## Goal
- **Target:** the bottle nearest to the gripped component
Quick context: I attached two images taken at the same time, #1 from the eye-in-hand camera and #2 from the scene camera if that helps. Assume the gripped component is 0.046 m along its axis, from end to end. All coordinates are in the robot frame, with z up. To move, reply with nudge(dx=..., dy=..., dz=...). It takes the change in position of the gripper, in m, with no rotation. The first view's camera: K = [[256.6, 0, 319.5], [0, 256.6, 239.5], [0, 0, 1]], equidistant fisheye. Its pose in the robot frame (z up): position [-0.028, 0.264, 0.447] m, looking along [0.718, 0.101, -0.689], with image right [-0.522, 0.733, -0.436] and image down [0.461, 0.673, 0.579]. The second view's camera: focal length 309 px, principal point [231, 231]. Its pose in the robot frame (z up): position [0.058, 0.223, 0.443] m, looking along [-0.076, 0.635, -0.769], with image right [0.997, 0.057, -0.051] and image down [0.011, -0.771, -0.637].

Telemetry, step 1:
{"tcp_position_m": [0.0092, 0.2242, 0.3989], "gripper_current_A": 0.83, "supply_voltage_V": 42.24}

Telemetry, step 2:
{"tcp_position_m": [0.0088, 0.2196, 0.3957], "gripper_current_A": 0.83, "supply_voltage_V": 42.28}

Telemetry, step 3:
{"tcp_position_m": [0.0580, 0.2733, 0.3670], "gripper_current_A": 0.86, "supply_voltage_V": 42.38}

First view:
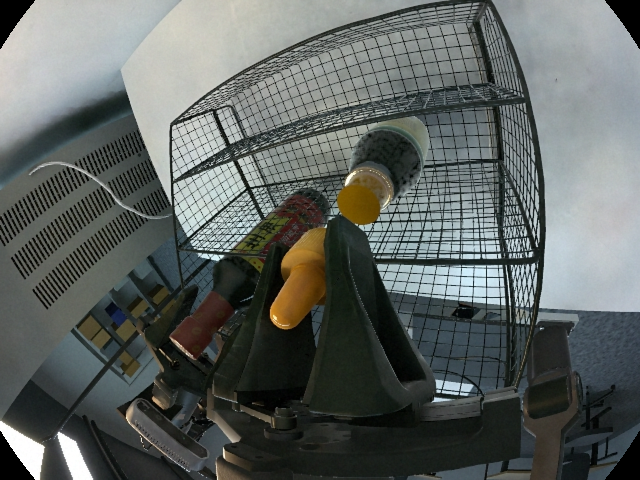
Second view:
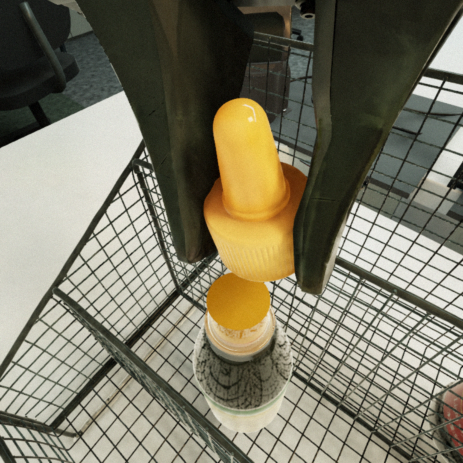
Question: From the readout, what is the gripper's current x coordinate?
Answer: 0.0580 m
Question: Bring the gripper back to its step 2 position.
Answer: nudge(dx=-0.0492, dy=-0.0537, dz=0.0287)
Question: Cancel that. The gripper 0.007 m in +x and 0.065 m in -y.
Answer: nudge(dx=0.0070, dy=-0.0650, dz=0.0000)
